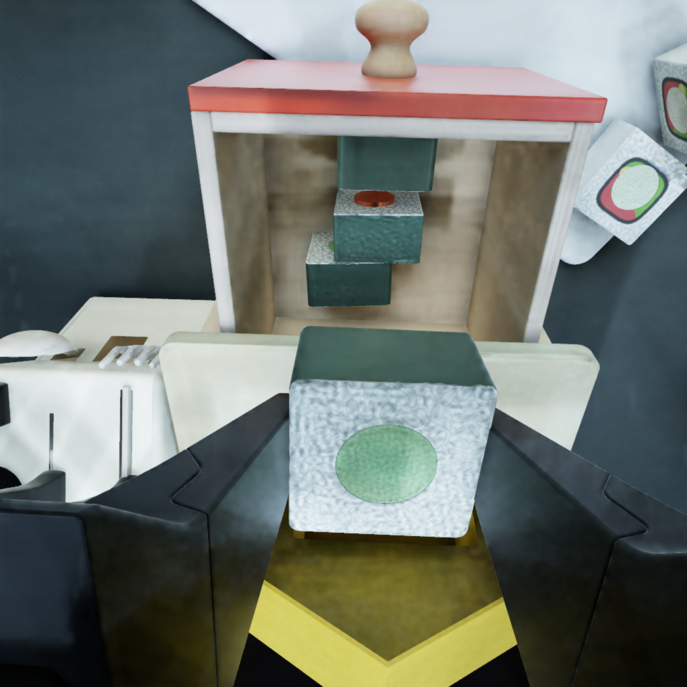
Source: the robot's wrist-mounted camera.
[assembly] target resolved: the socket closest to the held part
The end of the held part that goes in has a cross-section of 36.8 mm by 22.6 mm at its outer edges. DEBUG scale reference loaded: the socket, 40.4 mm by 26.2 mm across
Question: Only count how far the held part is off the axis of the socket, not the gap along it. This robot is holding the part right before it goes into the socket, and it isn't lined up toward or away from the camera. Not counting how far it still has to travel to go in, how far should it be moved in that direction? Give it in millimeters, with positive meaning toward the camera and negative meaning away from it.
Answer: -5.2 mm
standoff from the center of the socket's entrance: 4.9 mm
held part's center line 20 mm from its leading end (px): [382, 424]
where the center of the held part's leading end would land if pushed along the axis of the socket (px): [374, 512]
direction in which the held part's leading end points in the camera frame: [-0.04, 0.89, 0.45]

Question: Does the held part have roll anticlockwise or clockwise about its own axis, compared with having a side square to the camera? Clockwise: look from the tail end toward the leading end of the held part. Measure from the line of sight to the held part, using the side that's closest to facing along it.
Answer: anticlockwise
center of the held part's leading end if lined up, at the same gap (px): [385, 480]

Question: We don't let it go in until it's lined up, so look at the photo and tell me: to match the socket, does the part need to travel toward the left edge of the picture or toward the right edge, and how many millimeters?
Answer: Toward the right edge, 1.9 mm

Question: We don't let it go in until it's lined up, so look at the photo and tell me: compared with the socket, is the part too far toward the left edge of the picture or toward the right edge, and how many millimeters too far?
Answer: Toward the left edge, 1.9 mm

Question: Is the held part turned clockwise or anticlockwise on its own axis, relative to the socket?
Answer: anticlockwise

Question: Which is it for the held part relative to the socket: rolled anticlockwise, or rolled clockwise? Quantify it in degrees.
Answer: anticlockwise, 2°

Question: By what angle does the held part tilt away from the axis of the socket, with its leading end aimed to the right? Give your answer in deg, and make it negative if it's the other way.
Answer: -1
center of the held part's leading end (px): [375, 497]

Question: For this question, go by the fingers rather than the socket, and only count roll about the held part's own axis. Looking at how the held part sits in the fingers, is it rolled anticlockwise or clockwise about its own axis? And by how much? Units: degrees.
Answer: anticlockwise, 1°

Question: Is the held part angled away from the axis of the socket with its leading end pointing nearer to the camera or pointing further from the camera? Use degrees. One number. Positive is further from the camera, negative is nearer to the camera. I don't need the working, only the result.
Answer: -7

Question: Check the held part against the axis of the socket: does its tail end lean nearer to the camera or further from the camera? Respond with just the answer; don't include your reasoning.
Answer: further
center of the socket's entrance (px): [384, 495]
